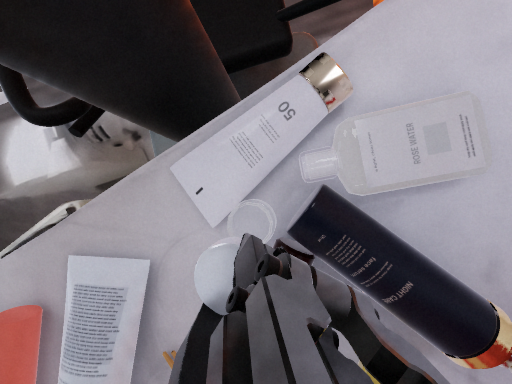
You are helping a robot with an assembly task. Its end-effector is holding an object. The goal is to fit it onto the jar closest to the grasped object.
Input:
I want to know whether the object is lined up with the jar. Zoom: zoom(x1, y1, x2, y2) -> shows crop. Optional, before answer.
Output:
zoom(180, 170, 330, 320)
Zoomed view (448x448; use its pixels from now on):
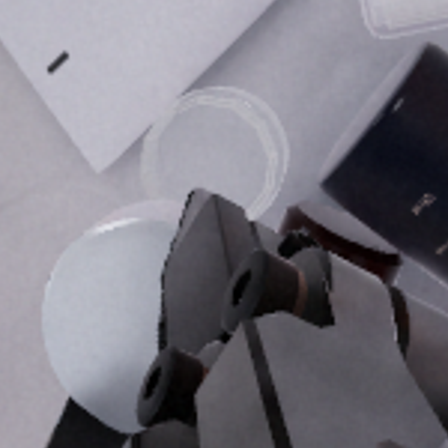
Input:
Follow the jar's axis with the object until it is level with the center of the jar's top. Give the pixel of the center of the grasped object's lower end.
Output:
(204, 244)
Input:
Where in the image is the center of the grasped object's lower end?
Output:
(166, 300)
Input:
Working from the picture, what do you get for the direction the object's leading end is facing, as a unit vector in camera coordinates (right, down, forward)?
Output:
[0.18, -0.04, 0.98]
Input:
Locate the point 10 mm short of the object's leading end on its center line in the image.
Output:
(149, 324)
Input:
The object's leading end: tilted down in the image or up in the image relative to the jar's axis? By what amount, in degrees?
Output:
2 degrees up
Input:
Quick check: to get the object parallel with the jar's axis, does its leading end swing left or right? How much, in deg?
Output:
2 degrees left
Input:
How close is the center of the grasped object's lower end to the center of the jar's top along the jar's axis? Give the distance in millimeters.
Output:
Hard to tell when looking along the axis: probably 29 to 45 mm. A side view would help.
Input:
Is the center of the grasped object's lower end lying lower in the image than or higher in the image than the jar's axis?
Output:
Lower
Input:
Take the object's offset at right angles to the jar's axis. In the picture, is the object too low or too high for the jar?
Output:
It's too low in the picture.
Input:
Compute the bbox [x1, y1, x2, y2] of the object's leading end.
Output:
[70, 198, 267, 401]
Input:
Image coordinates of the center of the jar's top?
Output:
(205, 166)
